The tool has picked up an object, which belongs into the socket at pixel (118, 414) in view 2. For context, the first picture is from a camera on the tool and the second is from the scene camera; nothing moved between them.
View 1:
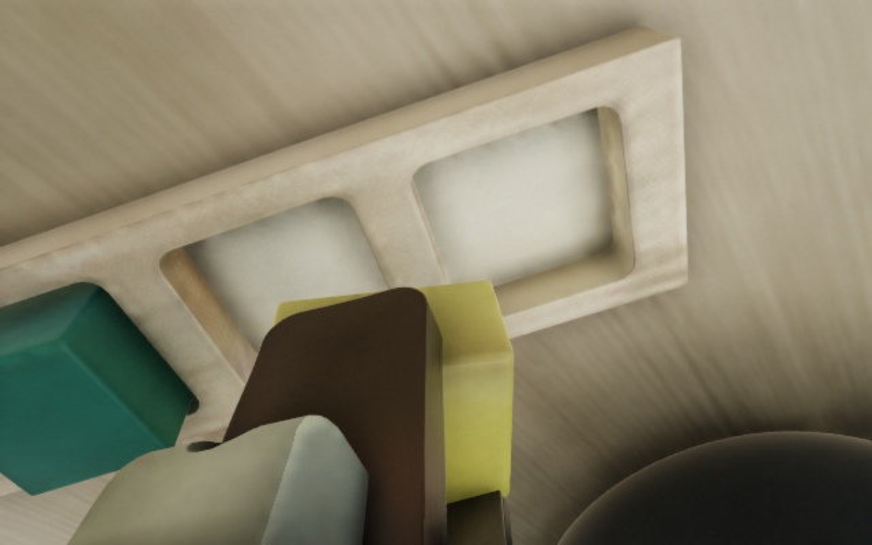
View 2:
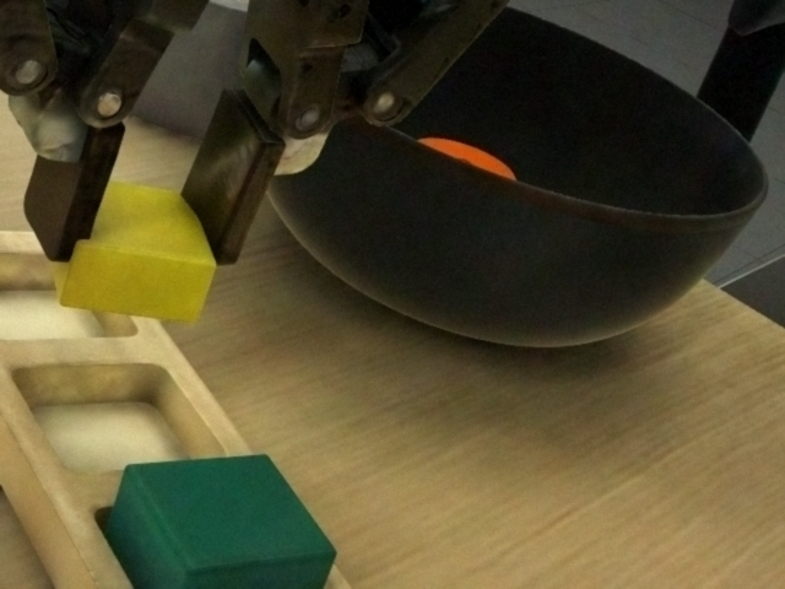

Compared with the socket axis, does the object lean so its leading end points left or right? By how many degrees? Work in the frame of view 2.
Left, 1.3 degrees
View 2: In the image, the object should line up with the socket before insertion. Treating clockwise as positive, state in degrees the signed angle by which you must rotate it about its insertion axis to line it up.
-13.3°
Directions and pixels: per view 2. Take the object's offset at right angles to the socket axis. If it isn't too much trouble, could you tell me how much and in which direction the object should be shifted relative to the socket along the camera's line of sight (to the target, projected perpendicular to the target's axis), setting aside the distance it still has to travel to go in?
18.6 mm toward the camera
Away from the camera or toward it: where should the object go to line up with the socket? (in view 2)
Toward it
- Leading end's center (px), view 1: (396, 363)
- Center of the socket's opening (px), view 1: (293, 305)
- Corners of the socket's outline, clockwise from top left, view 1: (148, 257), (345, 190), (414, 345), (252, 395)
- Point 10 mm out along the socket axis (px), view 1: (287, 337)
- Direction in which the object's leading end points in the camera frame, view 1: [-0.09, -0.57, 0.82]
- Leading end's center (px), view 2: (118, 278)
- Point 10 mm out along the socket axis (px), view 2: (129, 378)
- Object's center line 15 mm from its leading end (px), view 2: (135, 223)
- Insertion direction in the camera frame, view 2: [-0.31, 0.84, 0.44]
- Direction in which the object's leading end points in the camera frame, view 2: [-0.34, 0.83, 0.45]
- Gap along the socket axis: 23.6 mm
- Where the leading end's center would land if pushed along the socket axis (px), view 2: (94, 363)
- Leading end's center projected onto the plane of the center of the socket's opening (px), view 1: (390, 283)
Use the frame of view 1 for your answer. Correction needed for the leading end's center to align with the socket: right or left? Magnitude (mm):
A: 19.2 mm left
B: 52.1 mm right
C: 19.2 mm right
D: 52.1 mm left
A
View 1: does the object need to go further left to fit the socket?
yes
